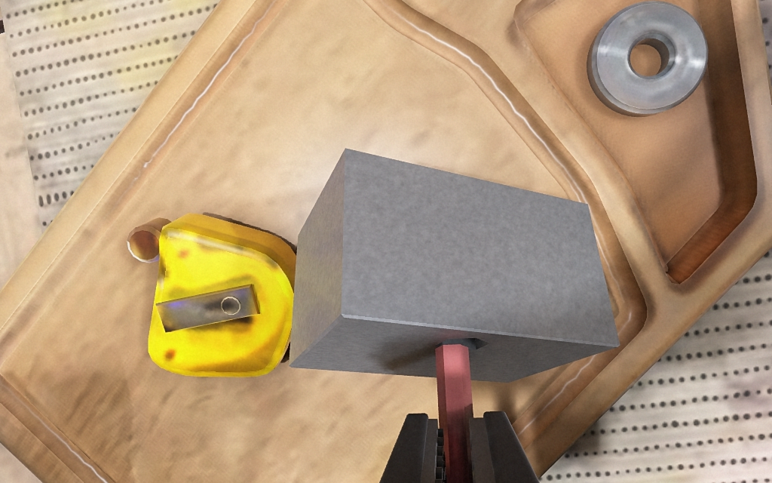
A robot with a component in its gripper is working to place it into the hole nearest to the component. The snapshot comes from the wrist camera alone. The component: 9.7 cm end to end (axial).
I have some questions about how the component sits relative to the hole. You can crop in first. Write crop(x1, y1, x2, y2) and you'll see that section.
crop(320, 283, 520, 483)
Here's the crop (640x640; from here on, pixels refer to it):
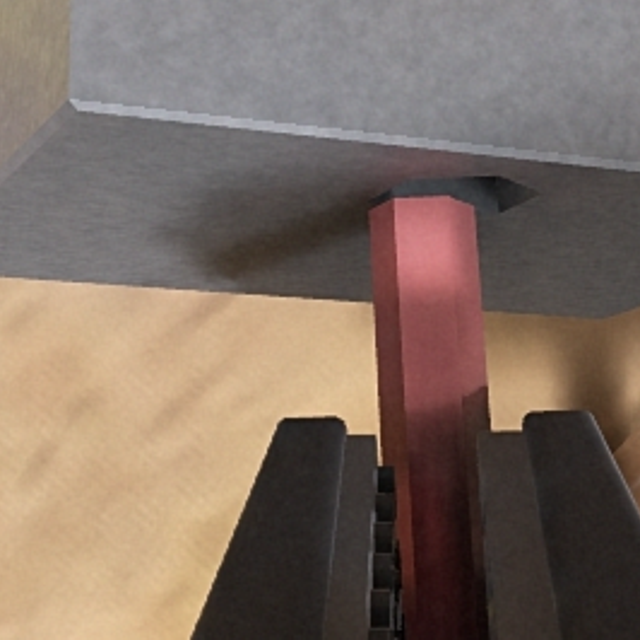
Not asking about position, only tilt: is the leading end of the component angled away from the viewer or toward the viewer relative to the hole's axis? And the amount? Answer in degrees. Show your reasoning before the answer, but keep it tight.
Leading end at (421,208)
20 mm back along its center line: (439,504)
If it were straight, that would be at (443,504)
The difference has a component of 0.5 px away from the viewer
At about 1.37 px/mm, that's 0.5 / 1.37 = 0.4 mm
Its rear end leans asin(0.4 / 20) = 1° that way, so its leading end points toward the viewer
Final answer: toward, 1°
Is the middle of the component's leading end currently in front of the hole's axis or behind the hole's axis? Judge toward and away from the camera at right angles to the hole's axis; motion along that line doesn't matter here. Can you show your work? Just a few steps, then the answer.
Leading end at (421,208), hole at (455,197)
Gap along the axis ≈ 1.3 mm
Pushed straight in, it lands at (420,191)
Its miss has a component of 8.2 px toward the viewer
Scale that way ≈ 3.57 px/mm
Offset = 8.2 / 3.57 = 2.3 mm
Final answer: in front
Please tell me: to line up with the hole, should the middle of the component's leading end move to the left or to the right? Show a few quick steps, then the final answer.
Leading end at (421,208), hole at (455,197)
Gap along the axis ≈ 1.3 mm
Pushed straight in, it lands at (420,191)
Its miss has a component of 34.5 px to the left
Scale that way ≈ 13.69 px/mm
Offset = 34.5 / 13.69 = 2.5 mm
Final answer: right
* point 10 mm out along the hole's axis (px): (466,335)
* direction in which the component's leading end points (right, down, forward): [-0.01, -0.90, 0.43]
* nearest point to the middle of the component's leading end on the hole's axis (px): (456,214)
